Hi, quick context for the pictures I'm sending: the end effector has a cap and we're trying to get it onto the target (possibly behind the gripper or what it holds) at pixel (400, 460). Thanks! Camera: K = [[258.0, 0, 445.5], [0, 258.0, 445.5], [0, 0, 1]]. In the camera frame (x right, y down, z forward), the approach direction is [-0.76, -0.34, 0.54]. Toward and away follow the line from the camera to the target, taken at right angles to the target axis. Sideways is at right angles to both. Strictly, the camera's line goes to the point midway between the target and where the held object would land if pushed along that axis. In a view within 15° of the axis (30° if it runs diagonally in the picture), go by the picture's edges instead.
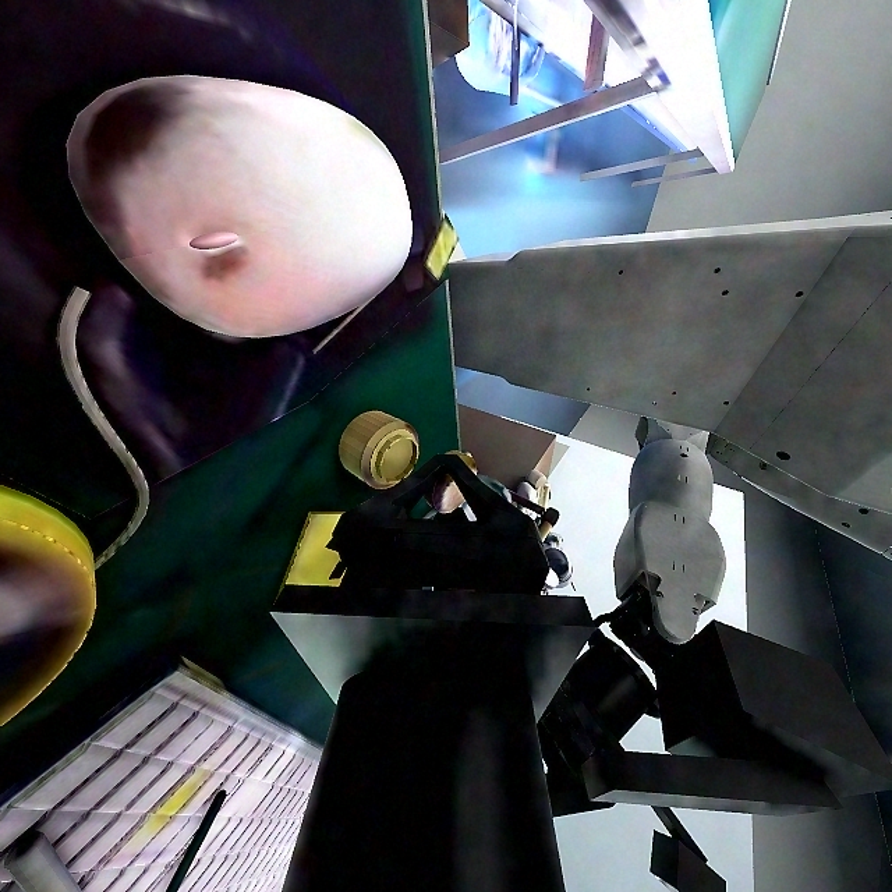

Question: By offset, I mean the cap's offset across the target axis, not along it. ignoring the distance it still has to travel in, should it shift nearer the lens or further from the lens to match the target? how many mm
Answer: nearer the lens, 13.5 mm
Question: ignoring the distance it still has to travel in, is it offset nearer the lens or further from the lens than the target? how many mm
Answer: further from the lens, 13.5 mm
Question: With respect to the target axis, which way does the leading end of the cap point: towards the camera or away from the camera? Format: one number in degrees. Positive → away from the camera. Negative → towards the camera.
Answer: 7
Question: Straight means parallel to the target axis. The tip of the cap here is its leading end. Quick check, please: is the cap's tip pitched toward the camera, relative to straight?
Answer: No
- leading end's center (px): (447, 479)
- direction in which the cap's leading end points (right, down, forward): [-0.69, -0.33, 0.65]
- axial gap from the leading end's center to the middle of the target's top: 30.7 mm
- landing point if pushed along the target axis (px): (414, 461)
